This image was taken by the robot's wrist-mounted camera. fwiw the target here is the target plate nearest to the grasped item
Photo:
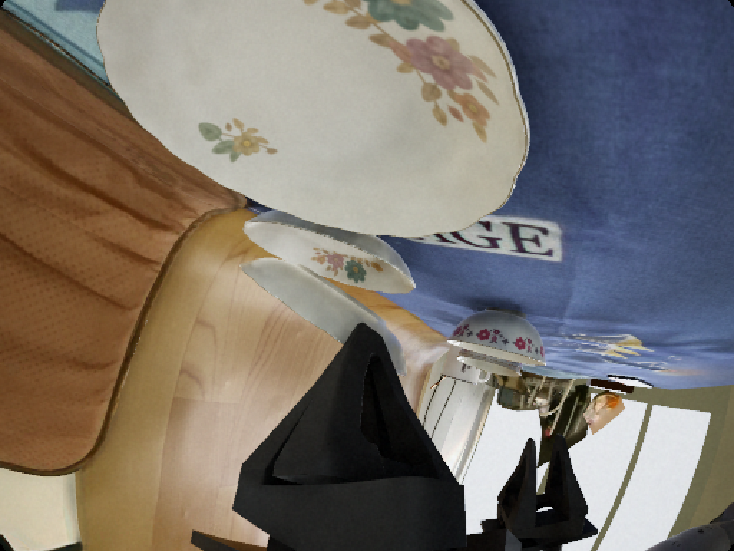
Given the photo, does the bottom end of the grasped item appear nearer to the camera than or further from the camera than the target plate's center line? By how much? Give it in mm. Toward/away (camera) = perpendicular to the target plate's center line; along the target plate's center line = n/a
Unclear from this view: somewhere between 17 mm nearer and 2 mm further. I'd look again from closer, or from another side.
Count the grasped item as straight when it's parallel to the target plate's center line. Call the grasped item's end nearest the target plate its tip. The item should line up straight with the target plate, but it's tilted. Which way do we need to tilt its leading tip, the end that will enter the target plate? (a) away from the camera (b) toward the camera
a
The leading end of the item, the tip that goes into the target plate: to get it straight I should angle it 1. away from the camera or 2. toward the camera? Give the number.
1
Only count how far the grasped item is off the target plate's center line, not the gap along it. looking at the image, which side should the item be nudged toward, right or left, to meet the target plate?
left
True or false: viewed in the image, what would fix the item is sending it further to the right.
False
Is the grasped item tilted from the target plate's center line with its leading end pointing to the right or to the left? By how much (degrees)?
Right, 15 deg
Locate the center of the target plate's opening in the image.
[326, 262]
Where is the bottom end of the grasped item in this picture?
[341, 293]
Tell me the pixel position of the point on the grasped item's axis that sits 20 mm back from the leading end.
[322, 322]
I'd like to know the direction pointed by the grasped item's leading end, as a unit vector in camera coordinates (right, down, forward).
[0.54, -0.82, 0.15]
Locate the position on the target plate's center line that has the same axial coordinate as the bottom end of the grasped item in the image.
[317, 287]
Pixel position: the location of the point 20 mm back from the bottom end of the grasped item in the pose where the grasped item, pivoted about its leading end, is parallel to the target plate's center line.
[330, 326]
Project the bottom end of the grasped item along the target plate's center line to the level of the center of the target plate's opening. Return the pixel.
[350, 266]
